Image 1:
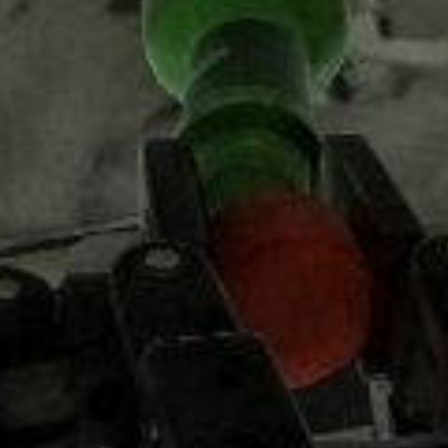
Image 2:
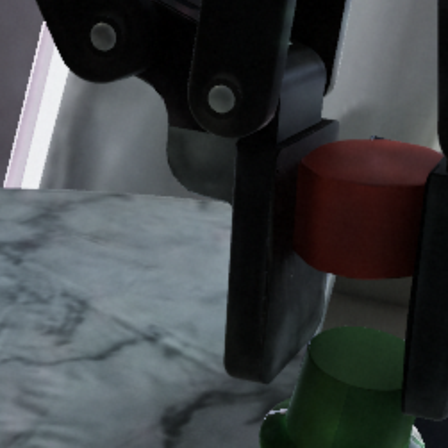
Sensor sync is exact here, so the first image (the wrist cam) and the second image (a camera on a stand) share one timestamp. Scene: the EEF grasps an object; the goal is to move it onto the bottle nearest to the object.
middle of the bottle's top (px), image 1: (247, 223)
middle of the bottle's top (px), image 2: (368, 356)
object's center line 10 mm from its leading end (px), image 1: (284, 300)
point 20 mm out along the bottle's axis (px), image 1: (246, 298)
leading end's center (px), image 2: (371, 246)
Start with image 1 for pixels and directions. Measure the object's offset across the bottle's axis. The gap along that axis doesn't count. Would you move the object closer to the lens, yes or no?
No
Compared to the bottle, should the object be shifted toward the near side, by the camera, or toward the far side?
Toward the far side, 6 mm.
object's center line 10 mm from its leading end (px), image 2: (376, 186)
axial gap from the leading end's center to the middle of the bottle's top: 21 mm
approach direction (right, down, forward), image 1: [0.14, -0.48, 0.87]
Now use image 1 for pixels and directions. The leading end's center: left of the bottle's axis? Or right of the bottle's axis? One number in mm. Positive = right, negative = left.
4
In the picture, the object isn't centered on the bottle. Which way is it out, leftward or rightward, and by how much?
Rightward, 4 mm
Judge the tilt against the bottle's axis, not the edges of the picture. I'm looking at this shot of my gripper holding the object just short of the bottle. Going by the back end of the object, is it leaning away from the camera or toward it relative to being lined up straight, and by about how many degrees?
Toward the camera, 6°
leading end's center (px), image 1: (271, 264)
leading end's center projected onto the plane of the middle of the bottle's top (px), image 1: (269, 189)
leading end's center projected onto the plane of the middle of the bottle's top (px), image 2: (336, 367)
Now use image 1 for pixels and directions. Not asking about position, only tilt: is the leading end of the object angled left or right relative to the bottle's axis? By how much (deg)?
left, 10°
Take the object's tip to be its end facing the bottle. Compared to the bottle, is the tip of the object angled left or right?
Left.
